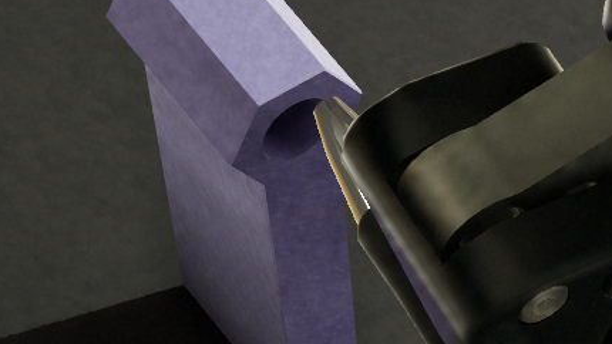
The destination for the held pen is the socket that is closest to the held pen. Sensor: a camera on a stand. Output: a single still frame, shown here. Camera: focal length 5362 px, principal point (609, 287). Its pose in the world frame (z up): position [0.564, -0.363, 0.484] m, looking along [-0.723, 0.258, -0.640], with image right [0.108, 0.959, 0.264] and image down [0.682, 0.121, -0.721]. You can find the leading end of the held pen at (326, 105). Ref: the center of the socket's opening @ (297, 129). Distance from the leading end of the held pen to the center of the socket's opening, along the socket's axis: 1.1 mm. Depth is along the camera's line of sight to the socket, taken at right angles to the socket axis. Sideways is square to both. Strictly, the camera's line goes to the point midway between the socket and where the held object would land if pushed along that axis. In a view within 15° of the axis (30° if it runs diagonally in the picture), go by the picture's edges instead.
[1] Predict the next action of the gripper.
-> Tilt the held pen's rear end 6 degrees right and 8 degrees to the near side, pivoting on its leading end. Shift the held pen 5 mm left and 2 mm to the far side. Then push it straight in.
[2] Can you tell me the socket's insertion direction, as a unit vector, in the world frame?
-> [-0.87, -0.49, 0.00]
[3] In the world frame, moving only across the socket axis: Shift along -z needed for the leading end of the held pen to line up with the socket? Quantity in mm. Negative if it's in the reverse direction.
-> 4
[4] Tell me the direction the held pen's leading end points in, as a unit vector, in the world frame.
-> [-0.86, -0.49, 0.17]
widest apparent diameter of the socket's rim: 83 px
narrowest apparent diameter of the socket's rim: 46 px
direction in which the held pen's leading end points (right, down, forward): [-0.52, -0.77, 0.38]
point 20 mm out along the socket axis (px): (385, 234)
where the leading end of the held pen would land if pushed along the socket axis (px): (321, 100)
